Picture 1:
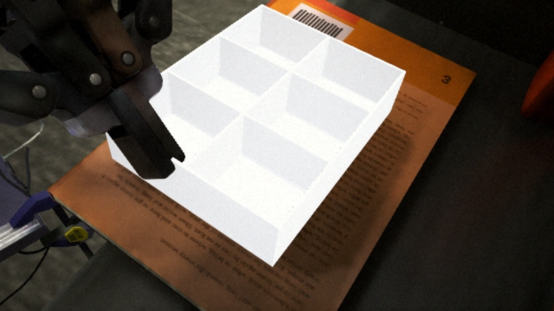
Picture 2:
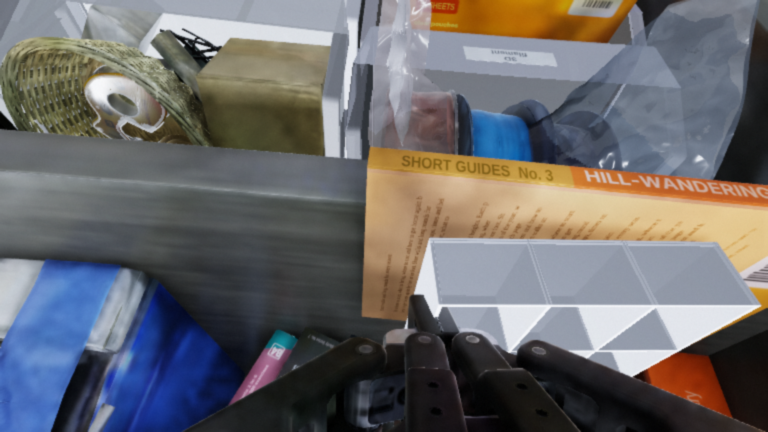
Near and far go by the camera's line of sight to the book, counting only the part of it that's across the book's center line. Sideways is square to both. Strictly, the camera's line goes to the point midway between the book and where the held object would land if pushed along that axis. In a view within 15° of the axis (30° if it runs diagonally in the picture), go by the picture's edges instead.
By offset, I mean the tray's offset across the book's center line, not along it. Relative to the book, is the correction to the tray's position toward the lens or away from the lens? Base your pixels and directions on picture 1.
Away from the lens

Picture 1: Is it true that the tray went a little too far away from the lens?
No

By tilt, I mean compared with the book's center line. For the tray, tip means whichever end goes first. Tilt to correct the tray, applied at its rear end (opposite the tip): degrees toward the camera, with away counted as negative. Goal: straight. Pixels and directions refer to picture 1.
6°

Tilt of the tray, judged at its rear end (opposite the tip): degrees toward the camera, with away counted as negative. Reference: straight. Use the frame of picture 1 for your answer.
-6°

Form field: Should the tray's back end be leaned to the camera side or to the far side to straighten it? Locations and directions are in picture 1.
The back end should be leaned 6° to the camera side.

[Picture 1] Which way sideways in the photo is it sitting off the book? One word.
left

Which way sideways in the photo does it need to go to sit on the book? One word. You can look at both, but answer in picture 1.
right

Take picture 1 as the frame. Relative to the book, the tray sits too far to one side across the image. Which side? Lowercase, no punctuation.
left
